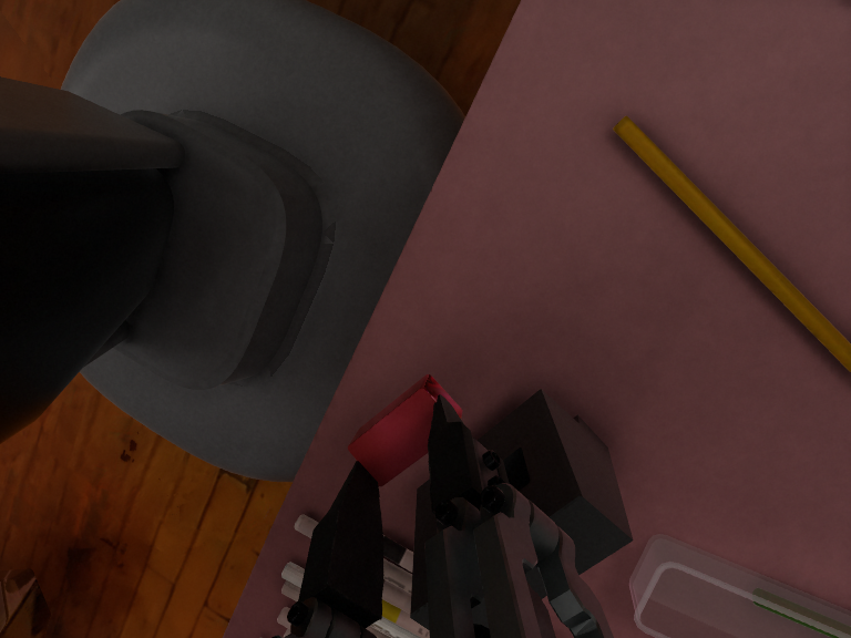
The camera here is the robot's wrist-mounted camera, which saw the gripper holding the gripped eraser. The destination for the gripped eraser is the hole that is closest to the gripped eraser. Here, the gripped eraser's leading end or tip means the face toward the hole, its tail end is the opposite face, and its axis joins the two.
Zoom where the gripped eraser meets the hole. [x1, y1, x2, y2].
[300, 310, 560, 570]
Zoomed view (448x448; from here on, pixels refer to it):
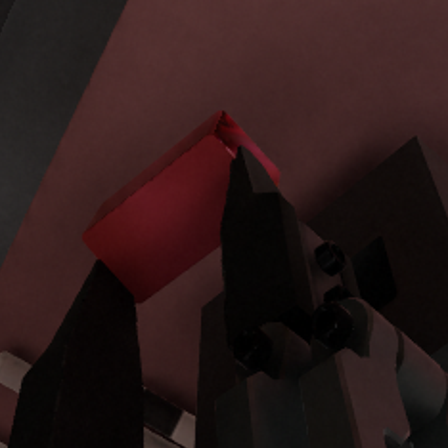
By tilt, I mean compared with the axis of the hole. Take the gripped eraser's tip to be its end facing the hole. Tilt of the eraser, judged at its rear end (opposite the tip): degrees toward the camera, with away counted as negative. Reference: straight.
-9°
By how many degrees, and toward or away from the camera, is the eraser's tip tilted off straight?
9 degrees, toward the camera.
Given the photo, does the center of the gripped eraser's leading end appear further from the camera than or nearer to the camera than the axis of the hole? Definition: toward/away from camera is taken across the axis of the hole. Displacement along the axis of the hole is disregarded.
nearer
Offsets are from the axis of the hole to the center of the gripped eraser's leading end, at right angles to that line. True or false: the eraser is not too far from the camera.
True
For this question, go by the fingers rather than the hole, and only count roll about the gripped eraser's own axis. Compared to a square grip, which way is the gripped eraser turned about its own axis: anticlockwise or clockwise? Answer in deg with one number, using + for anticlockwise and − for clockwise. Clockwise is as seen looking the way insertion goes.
-1
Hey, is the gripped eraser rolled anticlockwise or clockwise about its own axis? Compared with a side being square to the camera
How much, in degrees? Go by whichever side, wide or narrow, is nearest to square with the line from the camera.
clockwise, 27 degrees
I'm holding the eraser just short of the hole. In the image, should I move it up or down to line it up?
up
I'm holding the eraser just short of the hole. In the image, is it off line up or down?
down
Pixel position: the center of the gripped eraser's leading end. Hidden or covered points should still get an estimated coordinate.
(211, 240)
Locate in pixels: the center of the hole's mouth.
(316, 318)
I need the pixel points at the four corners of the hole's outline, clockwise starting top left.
(247, 338), (381, 234), (398, 296), (248, 406)
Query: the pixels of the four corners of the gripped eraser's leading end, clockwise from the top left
(154, 270), (283, 173), (277, 205), (137, 309)
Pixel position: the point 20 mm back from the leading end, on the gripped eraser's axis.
(150, 173)
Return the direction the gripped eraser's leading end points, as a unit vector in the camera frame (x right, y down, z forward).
[0.66, 0.75, 0.07]
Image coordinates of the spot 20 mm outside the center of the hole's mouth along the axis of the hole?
(255, 270)
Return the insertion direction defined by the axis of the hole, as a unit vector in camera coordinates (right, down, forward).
[0.72, 0.64, 0.25]
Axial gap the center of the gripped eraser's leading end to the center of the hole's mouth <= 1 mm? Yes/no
no
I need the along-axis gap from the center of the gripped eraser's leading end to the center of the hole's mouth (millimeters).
34 mm
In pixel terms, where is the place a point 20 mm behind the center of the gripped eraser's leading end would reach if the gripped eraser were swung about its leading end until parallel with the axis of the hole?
(143, 186)
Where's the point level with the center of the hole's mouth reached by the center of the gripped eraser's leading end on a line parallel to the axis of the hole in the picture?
(320, 326)
